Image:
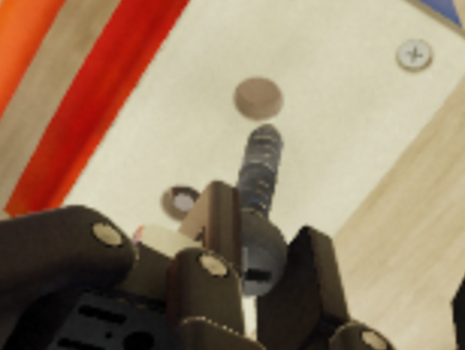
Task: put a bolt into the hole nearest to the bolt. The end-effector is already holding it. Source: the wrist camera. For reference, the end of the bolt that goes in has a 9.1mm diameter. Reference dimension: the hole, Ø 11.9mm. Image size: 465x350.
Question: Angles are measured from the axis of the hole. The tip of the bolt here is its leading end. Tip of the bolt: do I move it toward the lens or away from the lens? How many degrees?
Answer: Away from the lens, 7°
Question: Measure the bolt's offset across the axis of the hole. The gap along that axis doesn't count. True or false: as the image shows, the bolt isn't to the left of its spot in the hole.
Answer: True
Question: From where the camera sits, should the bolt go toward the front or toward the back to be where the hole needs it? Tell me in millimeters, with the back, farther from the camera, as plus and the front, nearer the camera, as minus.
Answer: -4 mm
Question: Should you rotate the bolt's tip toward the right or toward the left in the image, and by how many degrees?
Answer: Toward the left, 2°
